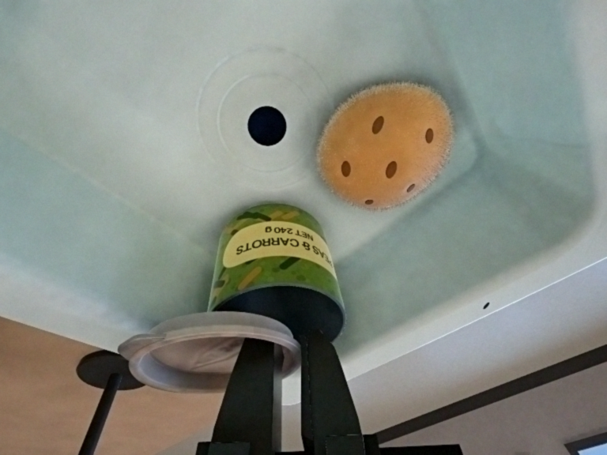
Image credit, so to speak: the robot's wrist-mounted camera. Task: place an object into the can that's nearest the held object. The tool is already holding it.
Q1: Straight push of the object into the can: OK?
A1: No. Tilt the object's tail end 7.8 degrees closer to the camera, pivoting on its leading end. Shift the object 23 mm right and 3 mm farther from the camera. Then slide it straight in.
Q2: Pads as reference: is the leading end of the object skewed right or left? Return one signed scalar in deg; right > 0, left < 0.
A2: -5.4
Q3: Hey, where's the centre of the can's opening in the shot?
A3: (277, 329)
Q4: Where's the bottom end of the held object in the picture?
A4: (223, 345)
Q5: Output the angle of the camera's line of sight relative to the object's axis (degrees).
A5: 67.7
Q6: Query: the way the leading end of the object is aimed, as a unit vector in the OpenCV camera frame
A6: [-0.12, -0.72, 0.68]
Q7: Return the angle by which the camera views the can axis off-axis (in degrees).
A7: 57.8
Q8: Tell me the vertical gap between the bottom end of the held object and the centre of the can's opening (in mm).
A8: 8
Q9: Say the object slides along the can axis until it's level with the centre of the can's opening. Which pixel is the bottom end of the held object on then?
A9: (225, 327)
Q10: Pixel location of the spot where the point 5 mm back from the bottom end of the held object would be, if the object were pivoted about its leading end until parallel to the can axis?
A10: (221, 356)
